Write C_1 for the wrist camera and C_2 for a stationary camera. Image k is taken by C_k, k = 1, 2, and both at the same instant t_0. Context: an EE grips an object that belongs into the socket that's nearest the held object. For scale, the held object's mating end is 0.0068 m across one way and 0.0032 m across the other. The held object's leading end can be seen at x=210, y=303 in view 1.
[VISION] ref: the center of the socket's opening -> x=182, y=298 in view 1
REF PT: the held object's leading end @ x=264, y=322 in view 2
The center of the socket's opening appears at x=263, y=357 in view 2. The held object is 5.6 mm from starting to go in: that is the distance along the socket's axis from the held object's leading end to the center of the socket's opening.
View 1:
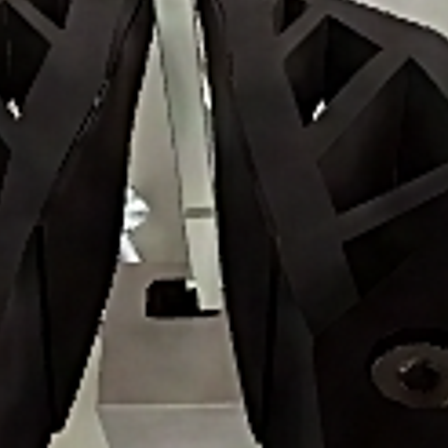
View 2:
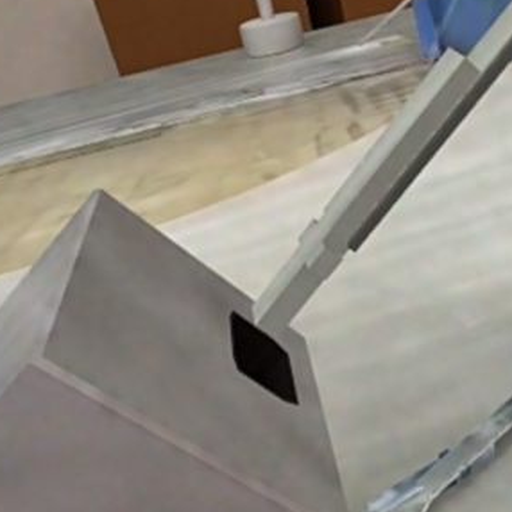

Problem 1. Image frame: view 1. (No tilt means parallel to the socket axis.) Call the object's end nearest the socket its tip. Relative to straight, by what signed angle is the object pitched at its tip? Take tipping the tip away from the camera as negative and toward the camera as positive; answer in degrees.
-6°

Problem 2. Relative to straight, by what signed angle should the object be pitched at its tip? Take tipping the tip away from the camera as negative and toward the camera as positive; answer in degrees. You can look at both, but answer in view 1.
+6°

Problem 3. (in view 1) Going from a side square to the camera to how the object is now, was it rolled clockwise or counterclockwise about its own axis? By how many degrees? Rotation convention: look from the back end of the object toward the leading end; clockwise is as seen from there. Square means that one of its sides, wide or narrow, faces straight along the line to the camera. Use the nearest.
Can't tell exactly from this view: probably between 29° clockwise and 0°. I'd look again from closer, or from another side.

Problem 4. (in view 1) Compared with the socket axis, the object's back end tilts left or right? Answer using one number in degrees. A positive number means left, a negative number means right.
0

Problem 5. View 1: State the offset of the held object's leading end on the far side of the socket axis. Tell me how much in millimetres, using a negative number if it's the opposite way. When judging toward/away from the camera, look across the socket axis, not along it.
-5.9

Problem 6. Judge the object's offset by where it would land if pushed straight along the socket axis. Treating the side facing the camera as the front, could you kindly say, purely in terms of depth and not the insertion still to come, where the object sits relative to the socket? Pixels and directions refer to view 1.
In front of it
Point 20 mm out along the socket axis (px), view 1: x=171, y=233
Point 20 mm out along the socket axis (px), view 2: x=387, y=232
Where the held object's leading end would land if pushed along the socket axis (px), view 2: x=228, y=358
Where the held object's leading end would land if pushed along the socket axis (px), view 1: x=213, y=319

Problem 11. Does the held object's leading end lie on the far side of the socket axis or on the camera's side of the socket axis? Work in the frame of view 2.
Camera's side

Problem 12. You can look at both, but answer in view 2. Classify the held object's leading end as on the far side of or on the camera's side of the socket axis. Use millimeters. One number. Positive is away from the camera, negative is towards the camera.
-7.1
